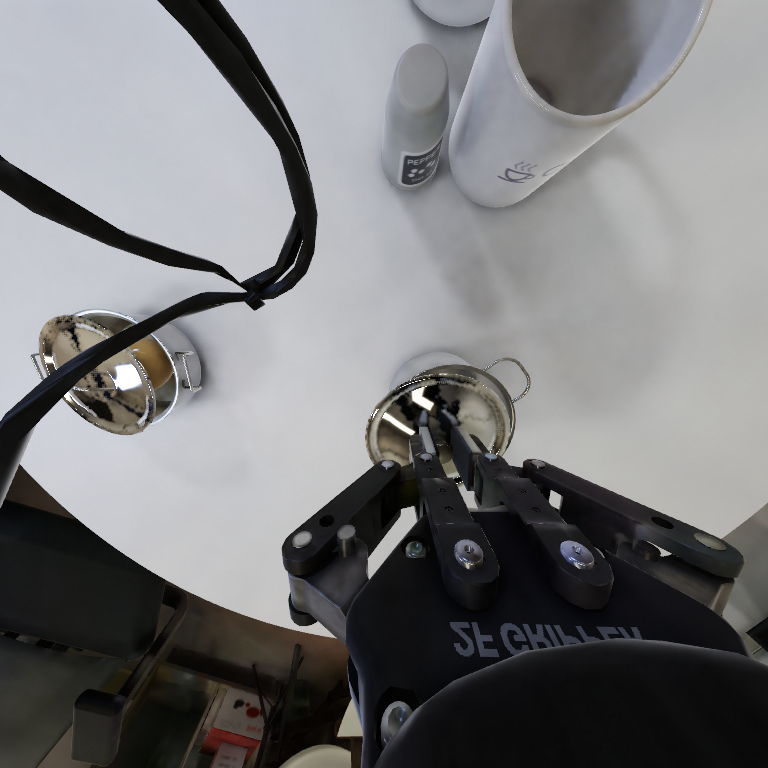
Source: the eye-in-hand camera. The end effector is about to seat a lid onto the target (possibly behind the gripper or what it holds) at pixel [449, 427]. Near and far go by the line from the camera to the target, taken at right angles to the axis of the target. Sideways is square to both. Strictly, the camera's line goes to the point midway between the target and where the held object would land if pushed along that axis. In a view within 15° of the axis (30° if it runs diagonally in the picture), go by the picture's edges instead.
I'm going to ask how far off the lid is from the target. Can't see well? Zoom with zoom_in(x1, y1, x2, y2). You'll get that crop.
zoom_in(280, 300, 570, 590)
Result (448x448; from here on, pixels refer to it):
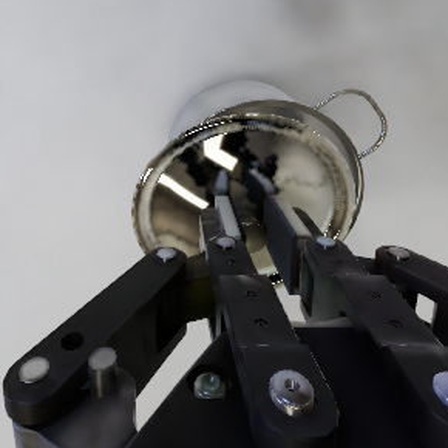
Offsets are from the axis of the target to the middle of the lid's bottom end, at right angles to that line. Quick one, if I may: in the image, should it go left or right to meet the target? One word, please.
right
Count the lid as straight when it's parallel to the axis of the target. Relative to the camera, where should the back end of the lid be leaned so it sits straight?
Toward the camera
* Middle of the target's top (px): [262, 197]
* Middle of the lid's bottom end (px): [240, 211]
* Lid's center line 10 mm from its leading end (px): [244, 226]
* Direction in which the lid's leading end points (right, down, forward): [0.00, -0.42, 0.91]
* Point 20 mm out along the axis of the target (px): [273, 219]
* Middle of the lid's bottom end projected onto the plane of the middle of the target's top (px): [236, 201]
